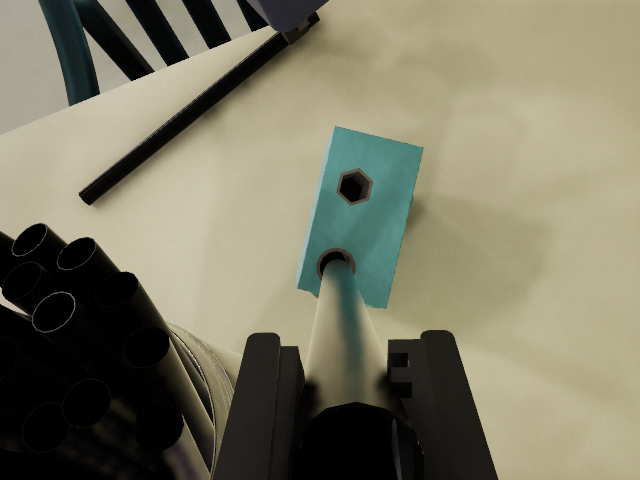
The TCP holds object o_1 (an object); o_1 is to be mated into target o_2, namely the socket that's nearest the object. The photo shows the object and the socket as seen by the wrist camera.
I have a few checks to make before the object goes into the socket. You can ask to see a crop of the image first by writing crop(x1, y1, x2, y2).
crop(270, 220, 370, 320)
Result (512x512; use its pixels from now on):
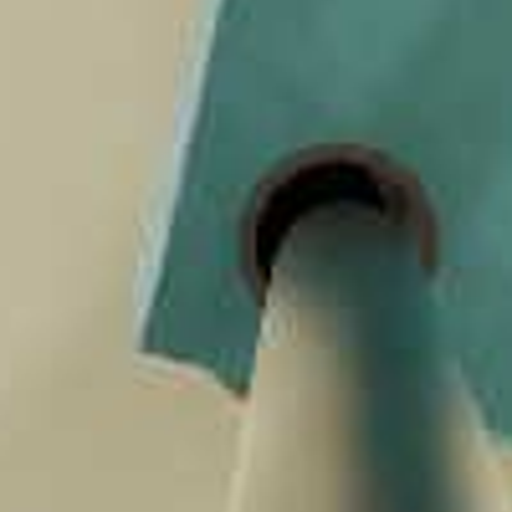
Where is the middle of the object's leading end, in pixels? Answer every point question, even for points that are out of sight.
(346, 272)
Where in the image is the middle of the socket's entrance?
(338, 243)
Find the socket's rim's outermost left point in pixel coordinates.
(254, 243)
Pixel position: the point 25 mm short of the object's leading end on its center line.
(348, 301)
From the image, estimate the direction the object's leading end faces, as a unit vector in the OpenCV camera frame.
[0.02, -0.03, 1.00]
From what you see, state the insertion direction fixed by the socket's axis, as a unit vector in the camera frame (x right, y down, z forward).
[-0.06, -0.01, 1.00]
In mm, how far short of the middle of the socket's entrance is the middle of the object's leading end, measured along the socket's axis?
Can't tell exactly when looking along the axis: probably 0 to 7 mm. A look from the side would settle it.
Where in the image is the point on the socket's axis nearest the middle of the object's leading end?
(341, 246)
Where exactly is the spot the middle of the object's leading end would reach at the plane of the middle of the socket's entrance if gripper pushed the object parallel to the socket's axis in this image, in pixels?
(342, 270)
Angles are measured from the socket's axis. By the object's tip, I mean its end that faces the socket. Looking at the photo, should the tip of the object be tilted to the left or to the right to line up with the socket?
To the left.
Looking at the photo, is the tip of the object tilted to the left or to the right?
To the right.
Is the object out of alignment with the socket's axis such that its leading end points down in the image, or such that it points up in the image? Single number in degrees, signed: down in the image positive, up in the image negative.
-1
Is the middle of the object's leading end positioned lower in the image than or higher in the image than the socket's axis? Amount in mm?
2.1 mm lower
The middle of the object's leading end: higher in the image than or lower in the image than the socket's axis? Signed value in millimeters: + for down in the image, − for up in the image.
2.1
